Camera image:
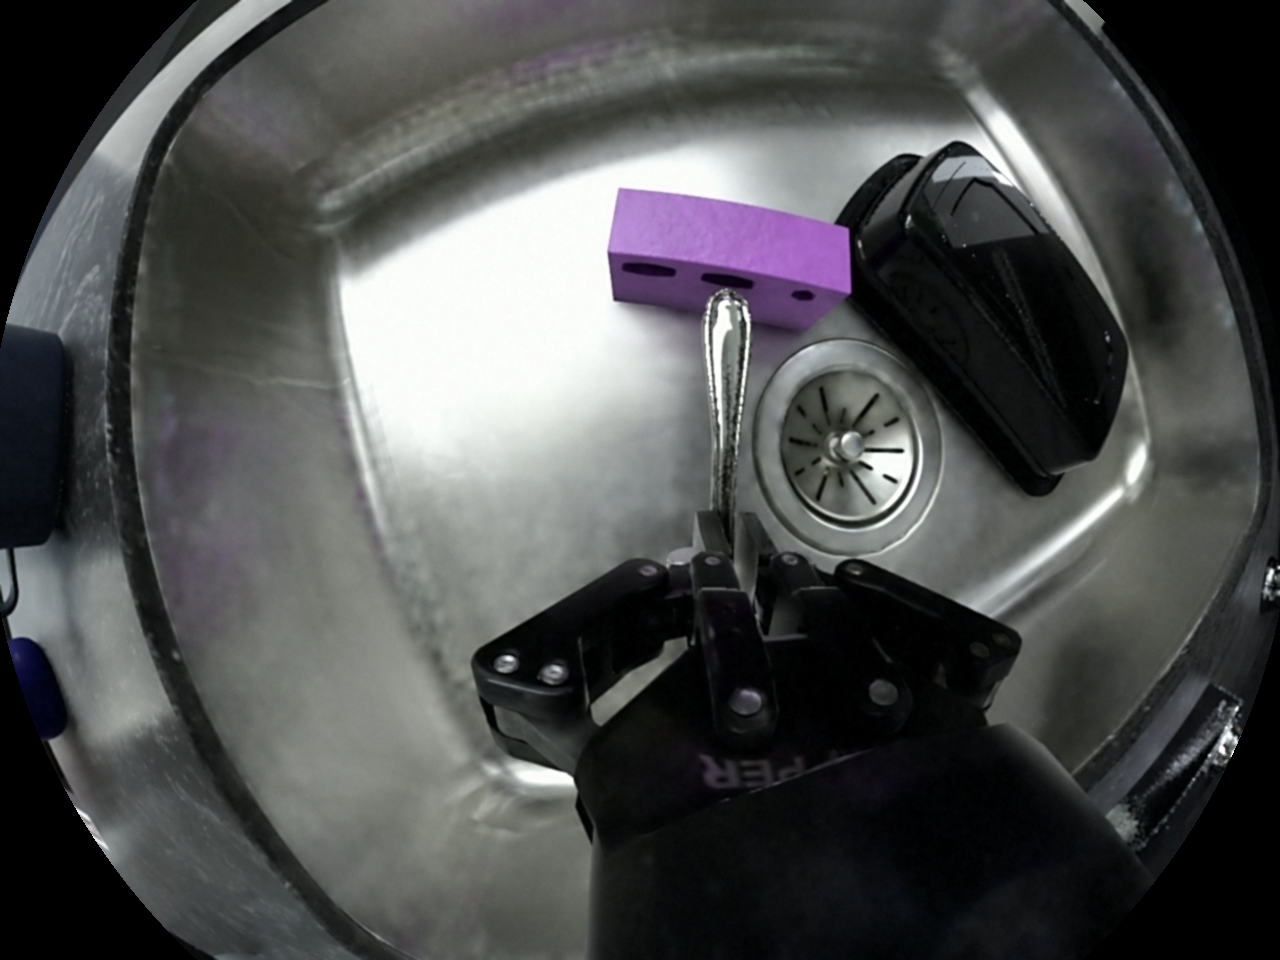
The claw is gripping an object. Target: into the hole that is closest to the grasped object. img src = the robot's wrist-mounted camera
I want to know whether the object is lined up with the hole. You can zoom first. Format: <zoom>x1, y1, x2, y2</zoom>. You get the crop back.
<zoom>590, 220, 830, 460</zoom>
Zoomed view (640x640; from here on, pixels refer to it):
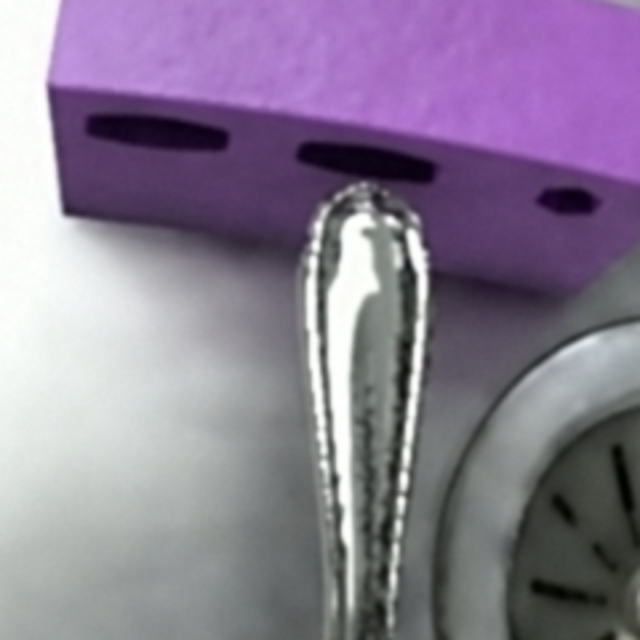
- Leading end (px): (364, 188)
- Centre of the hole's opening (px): (368, 162)
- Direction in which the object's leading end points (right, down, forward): [0.04, -1.00, 0.00]
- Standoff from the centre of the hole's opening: 4.6 mm
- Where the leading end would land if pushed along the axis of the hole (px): (366, 162)
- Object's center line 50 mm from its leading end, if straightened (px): (336, 498)
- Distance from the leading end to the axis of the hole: 0.3 mm
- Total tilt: 5°
